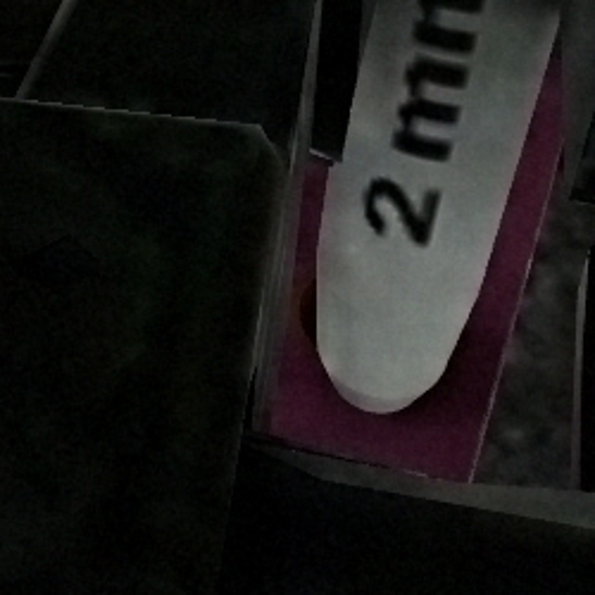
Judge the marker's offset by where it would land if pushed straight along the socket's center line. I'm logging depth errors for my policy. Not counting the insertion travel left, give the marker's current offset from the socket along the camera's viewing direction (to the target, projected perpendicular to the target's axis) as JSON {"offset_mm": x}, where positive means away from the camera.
{"offset_mm": -12}

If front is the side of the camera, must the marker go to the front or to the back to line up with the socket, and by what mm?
To the back, 12 mm.

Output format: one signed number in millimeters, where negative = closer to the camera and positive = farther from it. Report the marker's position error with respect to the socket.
-12

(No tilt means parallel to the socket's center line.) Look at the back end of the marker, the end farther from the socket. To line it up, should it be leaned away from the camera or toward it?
Away

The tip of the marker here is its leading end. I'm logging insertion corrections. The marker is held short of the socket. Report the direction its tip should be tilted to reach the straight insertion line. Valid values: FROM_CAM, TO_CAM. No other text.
TO_CAM

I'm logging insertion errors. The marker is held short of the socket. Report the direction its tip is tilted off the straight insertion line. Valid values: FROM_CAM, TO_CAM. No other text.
FROM_CAM
